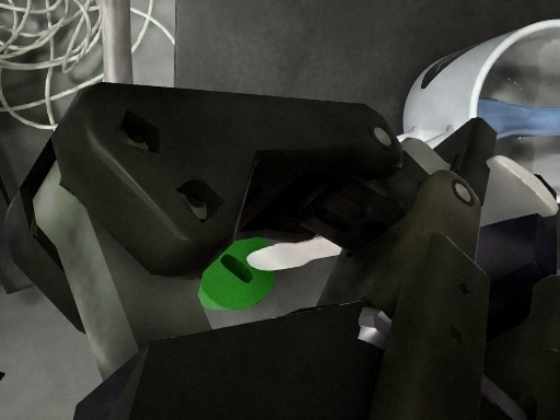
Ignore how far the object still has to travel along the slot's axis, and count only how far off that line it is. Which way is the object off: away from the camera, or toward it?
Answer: away
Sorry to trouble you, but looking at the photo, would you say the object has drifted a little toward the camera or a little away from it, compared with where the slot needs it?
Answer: away
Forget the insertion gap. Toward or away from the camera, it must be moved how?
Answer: Toward the camera
